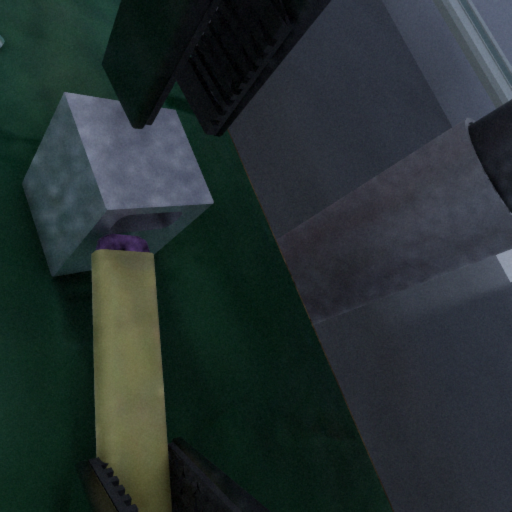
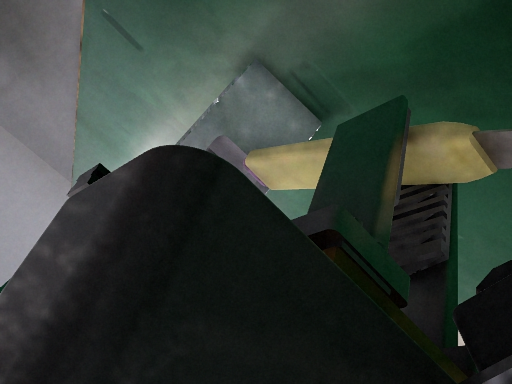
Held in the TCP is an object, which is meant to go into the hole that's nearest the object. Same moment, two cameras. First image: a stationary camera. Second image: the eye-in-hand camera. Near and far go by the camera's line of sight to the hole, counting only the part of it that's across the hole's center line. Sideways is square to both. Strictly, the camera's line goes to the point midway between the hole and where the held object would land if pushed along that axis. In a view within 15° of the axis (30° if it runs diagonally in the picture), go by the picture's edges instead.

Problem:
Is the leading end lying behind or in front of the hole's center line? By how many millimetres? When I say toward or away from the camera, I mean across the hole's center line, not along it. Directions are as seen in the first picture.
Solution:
2 mm in front
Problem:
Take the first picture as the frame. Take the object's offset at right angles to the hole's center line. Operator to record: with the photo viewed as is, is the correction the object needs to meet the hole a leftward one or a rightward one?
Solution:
Rightward
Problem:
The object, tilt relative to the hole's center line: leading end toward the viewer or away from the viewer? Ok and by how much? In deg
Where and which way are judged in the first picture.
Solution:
1.1 degrees away
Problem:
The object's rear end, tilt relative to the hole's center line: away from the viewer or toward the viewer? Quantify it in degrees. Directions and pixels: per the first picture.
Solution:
1.1 degrees toward
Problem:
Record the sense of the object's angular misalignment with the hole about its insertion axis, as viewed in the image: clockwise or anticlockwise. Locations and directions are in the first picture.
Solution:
anticlockwise
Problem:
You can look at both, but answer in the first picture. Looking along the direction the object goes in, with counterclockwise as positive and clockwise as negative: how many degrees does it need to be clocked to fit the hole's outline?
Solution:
-2.8°
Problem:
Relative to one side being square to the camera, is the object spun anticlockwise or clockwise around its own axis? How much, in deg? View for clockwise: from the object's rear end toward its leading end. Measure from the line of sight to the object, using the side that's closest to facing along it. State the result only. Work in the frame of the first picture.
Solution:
22.5 degrees clockwise
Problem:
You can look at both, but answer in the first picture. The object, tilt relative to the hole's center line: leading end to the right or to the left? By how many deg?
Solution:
15.4 degrees right
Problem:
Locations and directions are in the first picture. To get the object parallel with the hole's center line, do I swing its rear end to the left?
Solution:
no
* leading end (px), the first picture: [122, 237]
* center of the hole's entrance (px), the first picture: [147, 222]
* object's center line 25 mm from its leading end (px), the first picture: [126, 312]
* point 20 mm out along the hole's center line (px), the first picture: [167, 275]
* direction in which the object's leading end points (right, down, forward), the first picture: [-0.13, -0.96, 0.26]
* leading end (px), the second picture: [255, 170]
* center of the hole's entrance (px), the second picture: [233, 163]
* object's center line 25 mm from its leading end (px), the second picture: [291, 167]
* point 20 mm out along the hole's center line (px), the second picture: [247, 156]
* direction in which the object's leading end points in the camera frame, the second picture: [-0.55, 0.02, 0.83]
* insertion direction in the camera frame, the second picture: [-0.32, 0.08, 0.95]
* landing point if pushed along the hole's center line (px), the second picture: [253, 171]
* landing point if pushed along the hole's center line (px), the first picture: [119, 228]
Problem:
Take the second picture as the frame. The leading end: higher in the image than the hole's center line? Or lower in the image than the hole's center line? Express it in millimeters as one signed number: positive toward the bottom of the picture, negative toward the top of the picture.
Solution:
7
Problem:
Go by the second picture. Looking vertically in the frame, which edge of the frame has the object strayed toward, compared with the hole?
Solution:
The bottom edge
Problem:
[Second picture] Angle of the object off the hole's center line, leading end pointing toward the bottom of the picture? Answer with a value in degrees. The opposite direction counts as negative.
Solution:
-8.7
